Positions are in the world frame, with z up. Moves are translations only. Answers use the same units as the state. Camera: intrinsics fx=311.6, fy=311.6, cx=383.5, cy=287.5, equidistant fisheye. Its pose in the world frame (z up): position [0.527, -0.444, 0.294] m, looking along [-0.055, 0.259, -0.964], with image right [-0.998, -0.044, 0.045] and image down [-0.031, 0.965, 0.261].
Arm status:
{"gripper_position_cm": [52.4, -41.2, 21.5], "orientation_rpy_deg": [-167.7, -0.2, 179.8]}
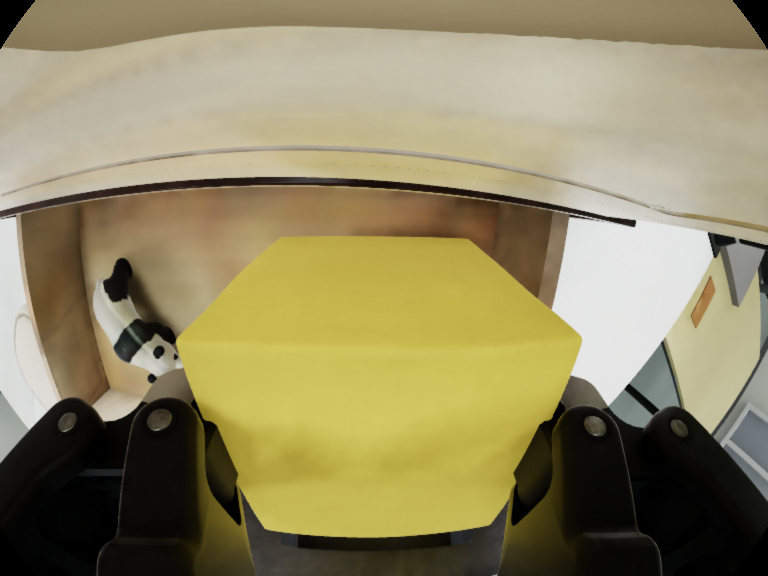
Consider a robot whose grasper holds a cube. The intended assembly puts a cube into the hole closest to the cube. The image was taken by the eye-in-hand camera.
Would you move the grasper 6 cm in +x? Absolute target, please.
[58.4, -41.2, 21.5]
